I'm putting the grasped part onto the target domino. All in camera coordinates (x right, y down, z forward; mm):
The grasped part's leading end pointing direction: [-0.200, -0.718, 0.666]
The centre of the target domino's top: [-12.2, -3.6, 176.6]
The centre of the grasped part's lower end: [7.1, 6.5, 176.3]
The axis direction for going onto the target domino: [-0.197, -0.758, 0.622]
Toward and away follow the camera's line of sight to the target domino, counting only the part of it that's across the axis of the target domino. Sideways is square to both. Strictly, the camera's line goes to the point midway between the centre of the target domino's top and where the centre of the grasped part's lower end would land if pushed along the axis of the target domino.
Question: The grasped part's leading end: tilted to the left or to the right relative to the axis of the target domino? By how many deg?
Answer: Left, 1°
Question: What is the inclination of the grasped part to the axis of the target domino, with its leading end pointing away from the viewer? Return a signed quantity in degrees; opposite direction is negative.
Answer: 3
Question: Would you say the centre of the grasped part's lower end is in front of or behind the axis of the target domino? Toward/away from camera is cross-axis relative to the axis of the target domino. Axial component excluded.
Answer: Behind
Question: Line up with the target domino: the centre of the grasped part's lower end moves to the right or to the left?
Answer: Left
